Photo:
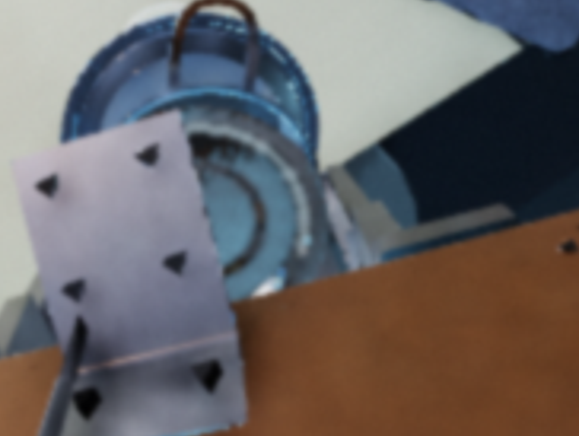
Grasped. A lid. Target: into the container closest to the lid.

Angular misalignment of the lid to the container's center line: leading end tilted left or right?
right
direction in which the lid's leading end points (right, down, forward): [-0.07, -0.49, 0.87]
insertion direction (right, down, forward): [-0.18, -0.52, 0.83]
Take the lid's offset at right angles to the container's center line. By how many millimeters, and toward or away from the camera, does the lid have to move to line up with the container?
3.0 mm toward the camera.
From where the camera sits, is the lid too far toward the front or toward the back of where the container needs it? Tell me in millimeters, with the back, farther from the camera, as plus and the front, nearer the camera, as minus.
+3.0 mm
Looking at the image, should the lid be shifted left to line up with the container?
No
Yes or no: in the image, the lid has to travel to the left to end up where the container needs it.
No
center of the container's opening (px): (206,197)
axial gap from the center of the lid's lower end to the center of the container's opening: 7.8 mm
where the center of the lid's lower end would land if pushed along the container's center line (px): (196,209)
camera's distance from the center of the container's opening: 19.5 cm
